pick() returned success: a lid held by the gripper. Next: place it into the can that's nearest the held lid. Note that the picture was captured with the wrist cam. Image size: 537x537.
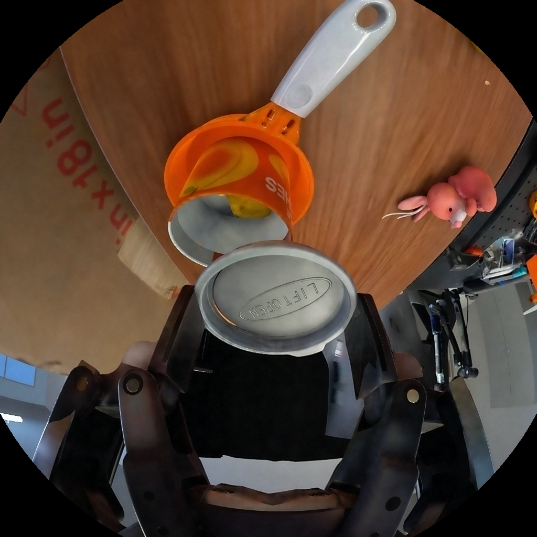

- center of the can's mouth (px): (228, 241)
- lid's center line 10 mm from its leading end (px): (275, 318)
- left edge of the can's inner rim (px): (171, 237)
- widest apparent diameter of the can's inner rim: 120 px
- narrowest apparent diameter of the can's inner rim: 75 px
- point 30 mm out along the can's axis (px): (220, 296)
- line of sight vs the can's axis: 53.5°
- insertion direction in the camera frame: [0.03, -0.86, 0.50]
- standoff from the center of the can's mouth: 30 mm
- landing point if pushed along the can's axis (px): (276, 243)
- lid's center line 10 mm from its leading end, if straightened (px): (275, 322)
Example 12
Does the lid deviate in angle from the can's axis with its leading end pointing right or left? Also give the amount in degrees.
right, 3.4°
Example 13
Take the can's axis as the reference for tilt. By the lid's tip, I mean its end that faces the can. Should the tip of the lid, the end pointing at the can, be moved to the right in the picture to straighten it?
No
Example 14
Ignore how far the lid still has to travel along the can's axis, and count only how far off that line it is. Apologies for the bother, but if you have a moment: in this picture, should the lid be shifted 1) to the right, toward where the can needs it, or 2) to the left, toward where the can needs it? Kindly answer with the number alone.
2
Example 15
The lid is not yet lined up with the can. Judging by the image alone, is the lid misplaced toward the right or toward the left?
Toward the right
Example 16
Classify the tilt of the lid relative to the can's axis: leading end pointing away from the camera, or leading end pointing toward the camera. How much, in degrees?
away, 20.6°
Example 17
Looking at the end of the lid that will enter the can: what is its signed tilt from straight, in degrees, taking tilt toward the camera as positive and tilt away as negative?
-20.6°
